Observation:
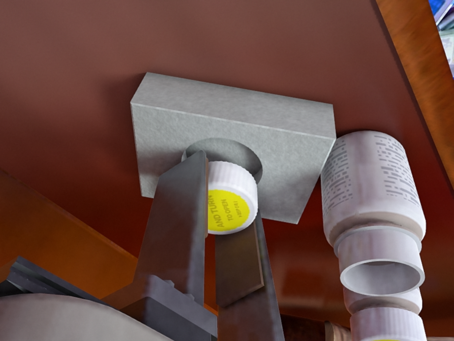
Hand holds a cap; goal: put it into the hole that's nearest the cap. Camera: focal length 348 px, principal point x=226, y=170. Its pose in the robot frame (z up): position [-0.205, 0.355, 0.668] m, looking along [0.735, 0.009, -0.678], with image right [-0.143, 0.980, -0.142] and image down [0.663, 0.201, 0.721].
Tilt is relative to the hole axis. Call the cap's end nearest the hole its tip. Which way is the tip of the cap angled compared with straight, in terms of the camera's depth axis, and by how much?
Away from the camera, 5°

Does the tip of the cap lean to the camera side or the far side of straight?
It leans to the far side, by 5°.

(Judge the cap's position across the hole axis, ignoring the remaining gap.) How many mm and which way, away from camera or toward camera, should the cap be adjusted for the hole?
12 mm toward the camera.

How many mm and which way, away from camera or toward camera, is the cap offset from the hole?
12 mm away from the camera.

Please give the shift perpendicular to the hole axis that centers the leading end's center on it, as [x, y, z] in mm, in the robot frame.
[-11.8, -1.1, 0.0]

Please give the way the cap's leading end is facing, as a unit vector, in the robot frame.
[0.09, -0.09, -0.99]

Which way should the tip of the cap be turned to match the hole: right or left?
Right

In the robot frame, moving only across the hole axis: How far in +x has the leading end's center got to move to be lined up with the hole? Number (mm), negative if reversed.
-12

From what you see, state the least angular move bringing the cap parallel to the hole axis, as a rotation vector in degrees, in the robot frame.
[5, 5, 0]

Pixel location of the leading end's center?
x=219, y=189

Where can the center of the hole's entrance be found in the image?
x=221, y=168

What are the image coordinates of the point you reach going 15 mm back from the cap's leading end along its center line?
x=218, y=211

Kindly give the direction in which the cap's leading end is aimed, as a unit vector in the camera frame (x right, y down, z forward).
[0.04, -0.67, 0.74]

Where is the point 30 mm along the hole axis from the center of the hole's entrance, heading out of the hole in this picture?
x=211, y=219

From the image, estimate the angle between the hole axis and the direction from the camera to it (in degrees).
47°

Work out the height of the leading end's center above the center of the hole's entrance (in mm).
3 mm

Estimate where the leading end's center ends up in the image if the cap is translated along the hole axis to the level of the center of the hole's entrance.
x=220, y=184

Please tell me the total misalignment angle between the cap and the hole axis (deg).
8°
